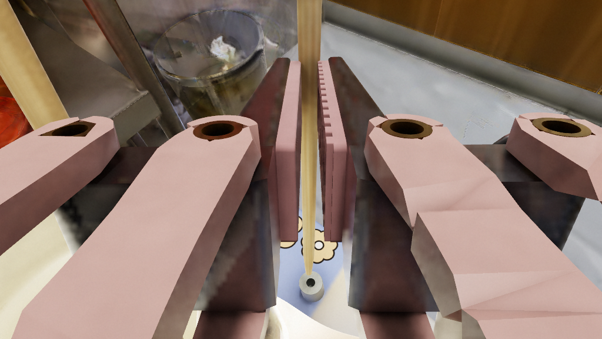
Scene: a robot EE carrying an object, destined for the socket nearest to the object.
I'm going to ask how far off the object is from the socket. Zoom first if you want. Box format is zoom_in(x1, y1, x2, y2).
zoom_in(250, 220, 350, 320)
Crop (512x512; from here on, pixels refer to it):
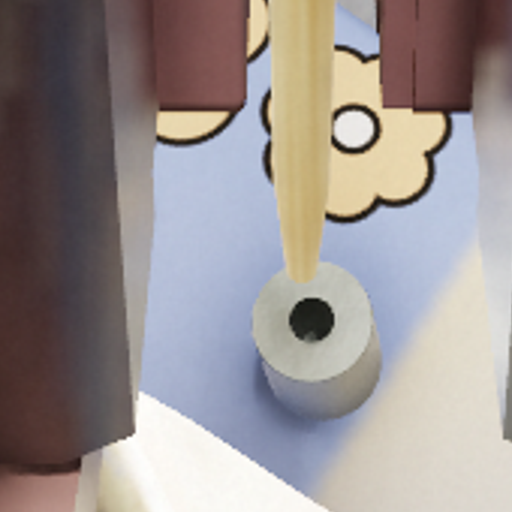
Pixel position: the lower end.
[301, 272]
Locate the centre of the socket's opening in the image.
[311, 319]
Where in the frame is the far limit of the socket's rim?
[305, 297]
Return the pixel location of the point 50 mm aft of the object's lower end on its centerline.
[302, 42]
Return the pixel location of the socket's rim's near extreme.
[318, 341]
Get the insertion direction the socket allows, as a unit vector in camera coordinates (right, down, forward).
[0.12, 0.58, 0.80]
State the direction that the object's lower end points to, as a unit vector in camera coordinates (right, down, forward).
[0.02, 0.65, 0.76]
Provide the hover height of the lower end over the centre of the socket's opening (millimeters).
15 mm
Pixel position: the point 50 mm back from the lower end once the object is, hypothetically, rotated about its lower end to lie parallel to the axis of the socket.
[247, 83]
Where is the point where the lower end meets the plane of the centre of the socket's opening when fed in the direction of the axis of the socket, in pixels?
[313, 314]
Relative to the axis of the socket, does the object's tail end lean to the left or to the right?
Right
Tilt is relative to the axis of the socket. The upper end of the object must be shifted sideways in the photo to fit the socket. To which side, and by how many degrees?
Left, 7°
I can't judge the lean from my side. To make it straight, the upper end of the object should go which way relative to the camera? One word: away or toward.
toward
